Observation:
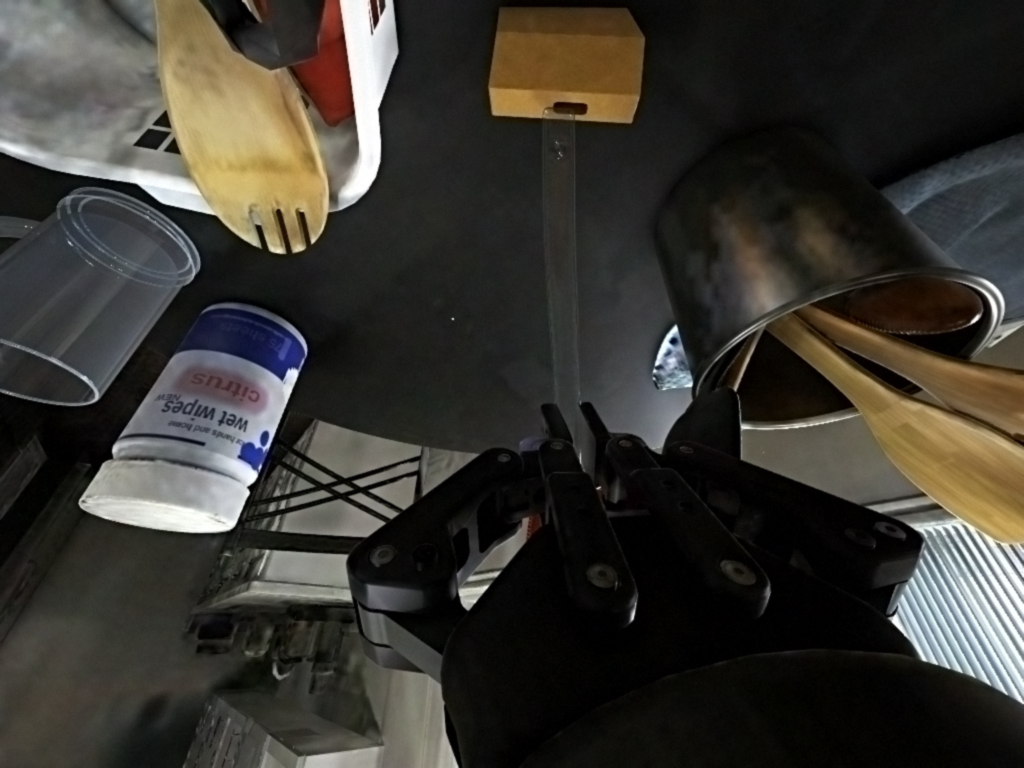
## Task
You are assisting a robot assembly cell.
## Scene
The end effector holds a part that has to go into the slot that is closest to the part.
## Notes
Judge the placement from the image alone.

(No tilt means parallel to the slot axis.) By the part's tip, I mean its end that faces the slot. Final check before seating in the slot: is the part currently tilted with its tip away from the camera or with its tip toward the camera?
It is tilted with its tip 3° toward the camera.

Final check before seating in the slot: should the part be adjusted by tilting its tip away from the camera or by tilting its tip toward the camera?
It should be adjusted by tilting its tip 3° away from the camera.

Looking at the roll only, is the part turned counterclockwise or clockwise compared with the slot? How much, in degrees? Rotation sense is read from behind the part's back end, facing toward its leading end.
Clockwise, 7°

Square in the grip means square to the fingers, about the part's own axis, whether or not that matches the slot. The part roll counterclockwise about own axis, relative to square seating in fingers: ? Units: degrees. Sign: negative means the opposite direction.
-1

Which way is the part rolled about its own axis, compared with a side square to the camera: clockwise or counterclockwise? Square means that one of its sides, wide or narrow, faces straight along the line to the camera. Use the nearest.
Clockwise

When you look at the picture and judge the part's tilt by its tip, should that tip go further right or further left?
The tip should go further right.

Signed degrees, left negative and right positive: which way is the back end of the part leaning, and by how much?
+7°
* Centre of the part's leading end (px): [558, 110]
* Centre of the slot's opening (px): [570, 108]
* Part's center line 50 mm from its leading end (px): [560, 207]
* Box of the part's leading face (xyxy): [542, 105, 574, 115]
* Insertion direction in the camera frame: [0.12, -0.98, 0.14]
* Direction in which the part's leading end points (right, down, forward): [-0.01, -0.99, 0.10]
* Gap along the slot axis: 1.5 mm
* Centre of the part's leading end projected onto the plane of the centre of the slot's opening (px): [559, 108]
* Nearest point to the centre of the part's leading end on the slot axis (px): [569, 111]
